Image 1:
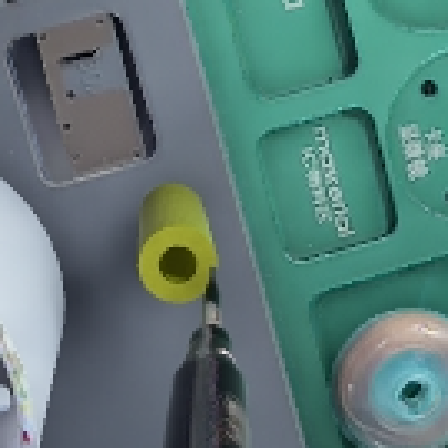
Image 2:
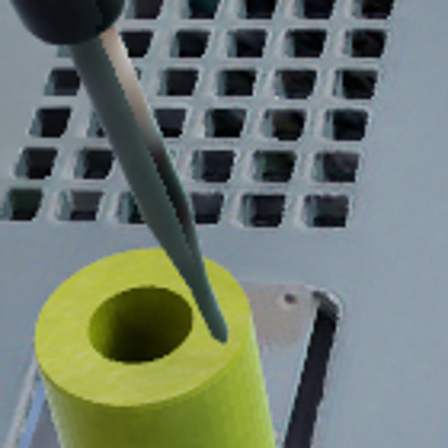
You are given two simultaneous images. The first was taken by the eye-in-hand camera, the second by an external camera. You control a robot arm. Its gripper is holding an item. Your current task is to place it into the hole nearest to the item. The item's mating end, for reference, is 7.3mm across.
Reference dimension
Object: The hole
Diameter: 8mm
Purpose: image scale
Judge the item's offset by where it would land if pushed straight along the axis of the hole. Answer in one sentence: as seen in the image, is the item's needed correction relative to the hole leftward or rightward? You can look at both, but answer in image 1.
Its needed correction is leftward.

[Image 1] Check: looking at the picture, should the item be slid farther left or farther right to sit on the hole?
Farther left

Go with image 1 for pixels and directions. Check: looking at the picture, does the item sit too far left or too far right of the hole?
Too far right

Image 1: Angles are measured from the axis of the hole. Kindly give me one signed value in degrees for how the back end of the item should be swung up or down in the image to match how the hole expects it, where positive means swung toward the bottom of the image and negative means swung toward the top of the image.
-7°

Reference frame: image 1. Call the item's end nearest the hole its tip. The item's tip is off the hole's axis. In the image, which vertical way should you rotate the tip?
Down

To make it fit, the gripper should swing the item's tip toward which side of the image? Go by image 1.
Left
